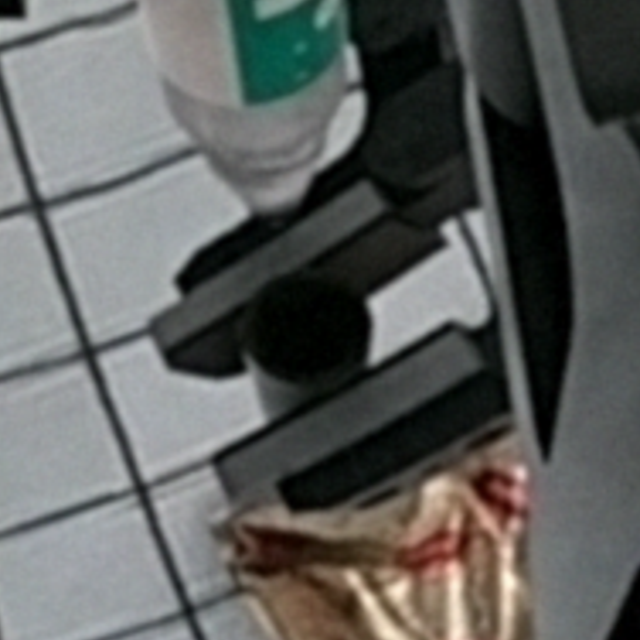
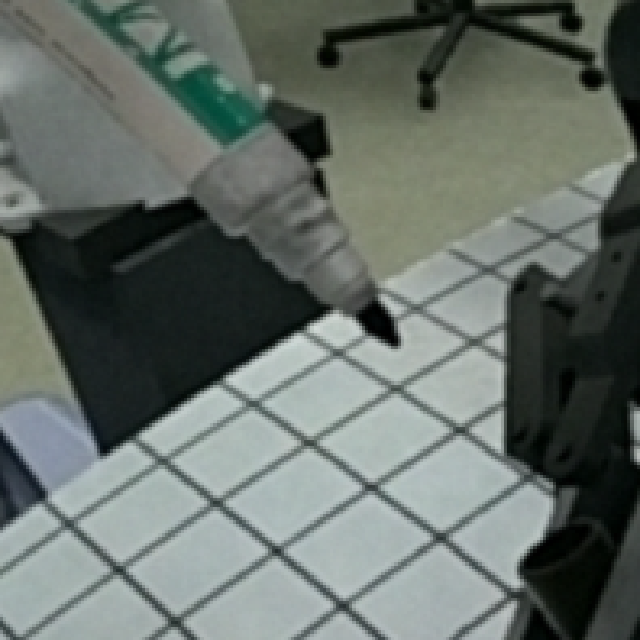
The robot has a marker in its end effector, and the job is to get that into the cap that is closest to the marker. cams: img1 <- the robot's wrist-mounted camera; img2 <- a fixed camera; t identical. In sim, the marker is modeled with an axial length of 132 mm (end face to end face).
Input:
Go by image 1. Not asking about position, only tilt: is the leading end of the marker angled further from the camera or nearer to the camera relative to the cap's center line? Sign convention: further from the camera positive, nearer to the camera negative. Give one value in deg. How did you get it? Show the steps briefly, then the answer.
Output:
Leading end at (276, 219)
30 mm back along its center line: (252, 68)
If it were straight, that would be at (260, 78)
The difference has a component of 10.7 px further from the camera
At about 9.99 px/mm, that's 10.7 / 9.99 = 1.1 mm
Its tail end leans asin(1.1 / 30) = 2° that way, so its leading end points nearer to the camera
Answer: -2
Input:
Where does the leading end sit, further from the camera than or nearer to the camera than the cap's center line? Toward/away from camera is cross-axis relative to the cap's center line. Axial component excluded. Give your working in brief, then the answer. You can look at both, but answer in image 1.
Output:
Image 1: leading end at (276, 219), cap at (306, 324)
Image 2: leading end at (398, 347), cap at (557, 546)
Let g be the gap along the axis, d the offset away from image 1's camera, and s the offset to the right in image 1
s ≈ -2.2 mm
In image 1 it looks 11.2 mm out along the axis: 0.34 g + 0.94 d + 0.02 s = 11.2
In image 2 it looks 36.7 mm out along the axis: 0.94 g + 0.33 d + 0.05 s = 36.7
Solving: g = 40.0 mm, d = -2.5 mm
Answer: Nearer
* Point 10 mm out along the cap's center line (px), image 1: (304, 297)
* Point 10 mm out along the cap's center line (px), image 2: (522, 495)
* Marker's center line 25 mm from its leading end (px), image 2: (285, 217)
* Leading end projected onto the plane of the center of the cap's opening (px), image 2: (550, 557)
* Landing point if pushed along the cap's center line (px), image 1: (289, 344)
